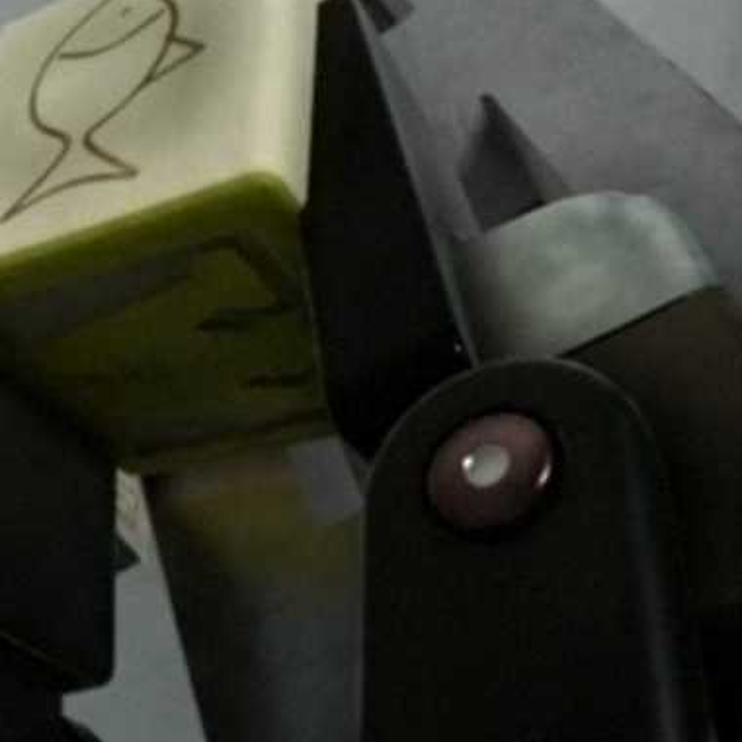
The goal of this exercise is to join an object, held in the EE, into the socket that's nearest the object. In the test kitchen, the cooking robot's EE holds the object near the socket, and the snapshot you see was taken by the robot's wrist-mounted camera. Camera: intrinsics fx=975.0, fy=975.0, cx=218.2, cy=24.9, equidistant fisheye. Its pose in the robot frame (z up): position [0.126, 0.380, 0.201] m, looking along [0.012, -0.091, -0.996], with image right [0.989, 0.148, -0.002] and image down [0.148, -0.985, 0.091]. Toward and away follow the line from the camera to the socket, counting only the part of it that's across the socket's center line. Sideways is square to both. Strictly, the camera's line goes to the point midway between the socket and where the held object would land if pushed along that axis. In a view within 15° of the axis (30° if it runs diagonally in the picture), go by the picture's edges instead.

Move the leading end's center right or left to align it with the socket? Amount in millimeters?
9.5 mm right
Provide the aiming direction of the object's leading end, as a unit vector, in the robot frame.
[0.60, -0.67, -0.43]
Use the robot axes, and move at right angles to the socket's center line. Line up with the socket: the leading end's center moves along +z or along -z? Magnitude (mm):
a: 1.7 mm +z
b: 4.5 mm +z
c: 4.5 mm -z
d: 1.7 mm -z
b
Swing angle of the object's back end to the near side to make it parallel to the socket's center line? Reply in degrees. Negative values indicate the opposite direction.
0.7
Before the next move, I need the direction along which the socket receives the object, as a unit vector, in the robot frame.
[0.61, -0.66, -0.45]
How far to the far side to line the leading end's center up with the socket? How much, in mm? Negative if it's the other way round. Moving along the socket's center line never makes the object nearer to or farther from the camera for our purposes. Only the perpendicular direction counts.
-6.4
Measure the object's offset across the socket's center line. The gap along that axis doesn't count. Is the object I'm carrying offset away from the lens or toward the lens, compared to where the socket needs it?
It's offset away from the lens.
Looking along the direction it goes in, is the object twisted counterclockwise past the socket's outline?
No.
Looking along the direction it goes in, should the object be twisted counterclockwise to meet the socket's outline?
Yes.
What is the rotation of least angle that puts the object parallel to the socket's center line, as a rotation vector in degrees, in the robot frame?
[1, 0, 1]
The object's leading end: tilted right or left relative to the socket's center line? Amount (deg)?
1.1 degrees left
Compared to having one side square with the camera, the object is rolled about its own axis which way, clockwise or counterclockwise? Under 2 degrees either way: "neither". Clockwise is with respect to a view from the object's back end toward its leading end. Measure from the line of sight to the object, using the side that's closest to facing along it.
clockwise
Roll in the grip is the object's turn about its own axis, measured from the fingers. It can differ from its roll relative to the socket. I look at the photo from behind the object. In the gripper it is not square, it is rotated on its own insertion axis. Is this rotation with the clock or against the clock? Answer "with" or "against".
with
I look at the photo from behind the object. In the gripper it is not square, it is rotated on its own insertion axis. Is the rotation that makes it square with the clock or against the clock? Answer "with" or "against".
against
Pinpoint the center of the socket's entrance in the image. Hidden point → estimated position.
(417,289)
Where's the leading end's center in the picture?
(289,304)
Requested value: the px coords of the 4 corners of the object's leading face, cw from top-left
(169,221), (433,134), (459,416), (128,481)
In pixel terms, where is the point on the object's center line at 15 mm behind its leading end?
(205,204)
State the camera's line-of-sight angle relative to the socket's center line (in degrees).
39.9
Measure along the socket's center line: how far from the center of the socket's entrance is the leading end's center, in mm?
2.0 mm
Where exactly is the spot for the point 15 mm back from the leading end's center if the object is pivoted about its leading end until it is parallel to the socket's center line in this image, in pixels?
(203,207)
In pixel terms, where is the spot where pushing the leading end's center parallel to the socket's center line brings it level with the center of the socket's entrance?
(299,316)
